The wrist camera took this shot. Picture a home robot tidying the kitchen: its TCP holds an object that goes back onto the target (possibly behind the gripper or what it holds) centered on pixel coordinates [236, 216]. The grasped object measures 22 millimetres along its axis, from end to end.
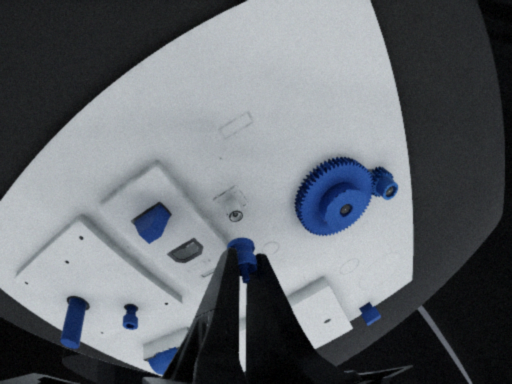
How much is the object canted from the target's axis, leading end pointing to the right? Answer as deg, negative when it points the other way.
6
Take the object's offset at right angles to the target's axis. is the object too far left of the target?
yes
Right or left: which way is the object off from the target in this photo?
It's off to the left.
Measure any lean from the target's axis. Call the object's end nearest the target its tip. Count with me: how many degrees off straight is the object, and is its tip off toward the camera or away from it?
8 degrees, toward the camera.
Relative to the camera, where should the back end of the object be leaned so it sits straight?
Toward the camera
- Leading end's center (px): [240, 245]
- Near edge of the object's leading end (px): [237, 237]
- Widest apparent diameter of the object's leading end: 28 px
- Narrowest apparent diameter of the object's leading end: 17 px
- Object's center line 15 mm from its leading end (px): [244, 269]
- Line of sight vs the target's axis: 38°
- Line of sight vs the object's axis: 52°
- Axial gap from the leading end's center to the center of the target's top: 22.8 mm
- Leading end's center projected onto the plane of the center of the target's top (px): [232, 220]
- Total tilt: 10°
